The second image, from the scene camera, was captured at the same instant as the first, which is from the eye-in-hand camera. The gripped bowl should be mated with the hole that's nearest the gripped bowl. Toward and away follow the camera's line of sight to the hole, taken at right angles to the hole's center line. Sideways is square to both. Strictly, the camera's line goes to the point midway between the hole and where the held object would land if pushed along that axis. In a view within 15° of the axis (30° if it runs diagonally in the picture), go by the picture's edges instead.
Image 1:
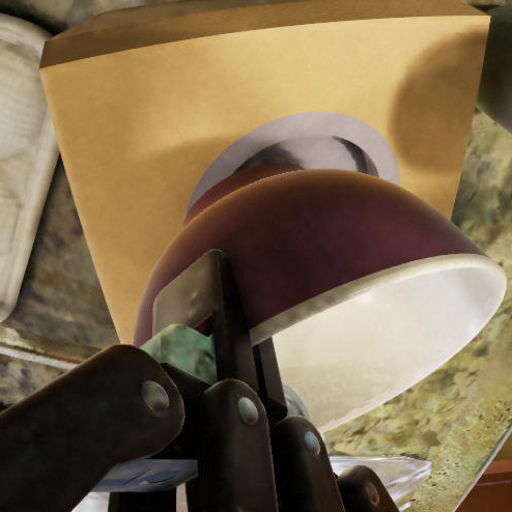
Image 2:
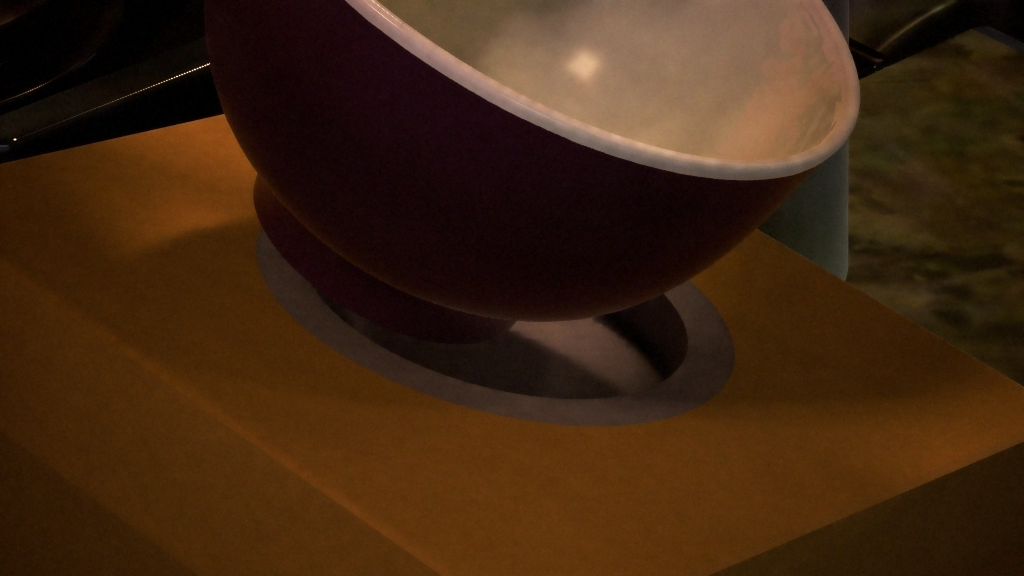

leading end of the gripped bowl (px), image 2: (388, 244)
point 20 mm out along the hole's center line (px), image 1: (319, 249)

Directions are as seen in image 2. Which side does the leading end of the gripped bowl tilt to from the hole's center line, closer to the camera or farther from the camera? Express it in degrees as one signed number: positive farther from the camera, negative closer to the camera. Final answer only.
4.7

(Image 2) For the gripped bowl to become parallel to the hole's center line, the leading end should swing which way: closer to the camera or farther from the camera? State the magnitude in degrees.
closer, 4.7°

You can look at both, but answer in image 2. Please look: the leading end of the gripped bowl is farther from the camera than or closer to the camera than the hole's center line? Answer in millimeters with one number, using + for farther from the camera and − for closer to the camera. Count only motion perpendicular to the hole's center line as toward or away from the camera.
-10

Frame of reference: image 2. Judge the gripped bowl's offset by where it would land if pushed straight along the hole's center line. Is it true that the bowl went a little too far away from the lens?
No
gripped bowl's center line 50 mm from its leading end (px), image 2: (519, 17)
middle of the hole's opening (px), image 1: (298, 216)
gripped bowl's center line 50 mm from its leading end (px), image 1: (313, 343)
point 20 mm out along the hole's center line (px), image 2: (525, 196)
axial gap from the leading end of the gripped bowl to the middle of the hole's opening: 9 mm
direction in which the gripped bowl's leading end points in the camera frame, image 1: [-0.35, -0.76, 0.54]
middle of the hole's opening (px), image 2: (497, 296)

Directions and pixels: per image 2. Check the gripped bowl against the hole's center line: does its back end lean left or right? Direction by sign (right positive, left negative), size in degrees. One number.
13.1

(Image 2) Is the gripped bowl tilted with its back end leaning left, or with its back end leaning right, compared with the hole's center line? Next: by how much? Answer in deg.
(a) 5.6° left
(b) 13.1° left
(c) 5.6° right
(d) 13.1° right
d
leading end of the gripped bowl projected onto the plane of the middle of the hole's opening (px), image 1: (246, 204)
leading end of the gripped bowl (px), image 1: (253, 218)
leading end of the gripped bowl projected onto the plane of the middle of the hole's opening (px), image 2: (377, 289)

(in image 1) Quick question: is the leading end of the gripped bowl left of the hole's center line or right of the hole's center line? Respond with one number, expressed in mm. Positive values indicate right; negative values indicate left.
-15

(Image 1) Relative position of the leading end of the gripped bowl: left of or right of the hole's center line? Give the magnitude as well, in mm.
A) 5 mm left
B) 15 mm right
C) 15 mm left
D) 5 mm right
C
